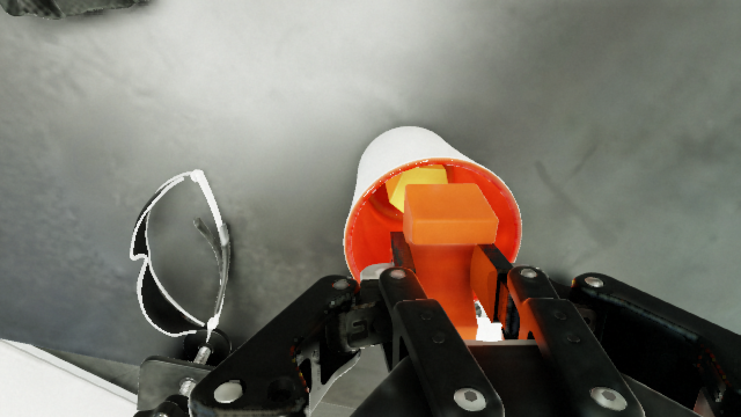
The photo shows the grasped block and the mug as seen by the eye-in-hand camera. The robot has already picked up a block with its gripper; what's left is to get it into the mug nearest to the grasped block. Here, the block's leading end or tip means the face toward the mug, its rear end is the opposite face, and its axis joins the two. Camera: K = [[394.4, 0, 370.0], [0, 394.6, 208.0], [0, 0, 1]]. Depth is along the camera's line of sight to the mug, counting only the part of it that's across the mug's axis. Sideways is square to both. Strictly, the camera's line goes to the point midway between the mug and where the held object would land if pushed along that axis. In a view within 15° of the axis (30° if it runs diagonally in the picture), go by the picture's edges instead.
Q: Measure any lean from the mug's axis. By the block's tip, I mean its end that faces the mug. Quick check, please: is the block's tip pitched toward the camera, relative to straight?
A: Yes
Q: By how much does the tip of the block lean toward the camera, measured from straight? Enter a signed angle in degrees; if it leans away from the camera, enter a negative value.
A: 5°
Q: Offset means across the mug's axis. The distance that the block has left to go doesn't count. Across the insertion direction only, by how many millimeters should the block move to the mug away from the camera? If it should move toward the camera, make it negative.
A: +11.6 mm
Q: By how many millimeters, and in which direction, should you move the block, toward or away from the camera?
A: 11.6 mm away from the camera
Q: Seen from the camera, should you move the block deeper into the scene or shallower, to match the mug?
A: Deeper
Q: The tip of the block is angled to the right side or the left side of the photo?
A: It is angled to the right side.
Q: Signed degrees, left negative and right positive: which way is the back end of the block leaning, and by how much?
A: -3°
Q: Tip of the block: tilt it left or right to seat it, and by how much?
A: Left by 3°
